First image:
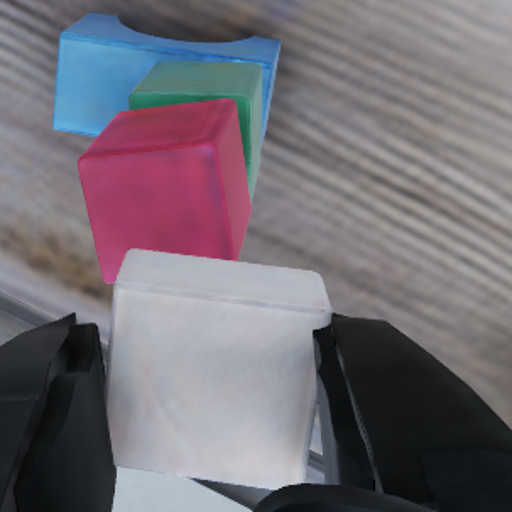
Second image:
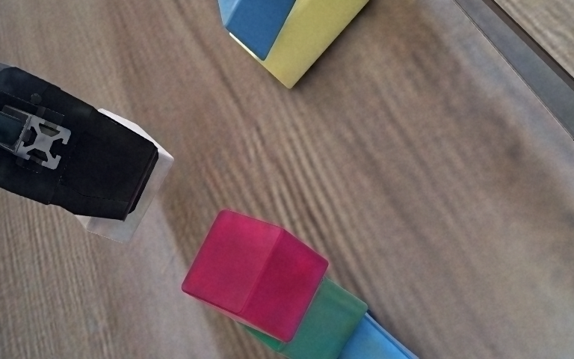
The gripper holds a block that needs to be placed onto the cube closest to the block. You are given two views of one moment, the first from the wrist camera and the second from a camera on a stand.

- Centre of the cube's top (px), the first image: (155, 218)
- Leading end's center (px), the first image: (212, 342)
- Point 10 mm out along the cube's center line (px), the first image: (143, 241)
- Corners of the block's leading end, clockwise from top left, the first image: (126, 245), (321, 269), (295, 436), (111, 410)
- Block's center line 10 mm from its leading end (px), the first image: (211, 373)
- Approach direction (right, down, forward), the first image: [0.23, -0.37, 0.90]
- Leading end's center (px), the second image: (133, 183)
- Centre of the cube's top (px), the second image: (228, 258)
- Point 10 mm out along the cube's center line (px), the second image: (208, 247)
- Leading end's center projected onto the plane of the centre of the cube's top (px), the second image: (205, 227)
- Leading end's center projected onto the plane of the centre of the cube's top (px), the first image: (239, 243)

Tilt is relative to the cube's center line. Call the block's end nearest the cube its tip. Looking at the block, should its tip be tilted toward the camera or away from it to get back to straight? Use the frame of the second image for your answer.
away

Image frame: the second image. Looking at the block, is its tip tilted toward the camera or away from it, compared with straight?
toward

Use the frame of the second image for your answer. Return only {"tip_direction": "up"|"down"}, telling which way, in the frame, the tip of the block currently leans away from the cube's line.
{"tip_direction": "up"}

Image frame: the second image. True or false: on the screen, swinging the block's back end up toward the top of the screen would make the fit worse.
False

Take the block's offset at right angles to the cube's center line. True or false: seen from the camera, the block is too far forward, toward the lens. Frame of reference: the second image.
False

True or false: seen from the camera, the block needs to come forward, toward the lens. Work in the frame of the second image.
True

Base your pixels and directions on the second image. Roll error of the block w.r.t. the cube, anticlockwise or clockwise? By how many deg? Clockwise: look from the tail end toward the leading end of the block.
Clockwise, 15°

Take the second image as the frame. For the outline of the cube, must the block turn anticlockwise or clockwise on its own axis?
Anticlockwise
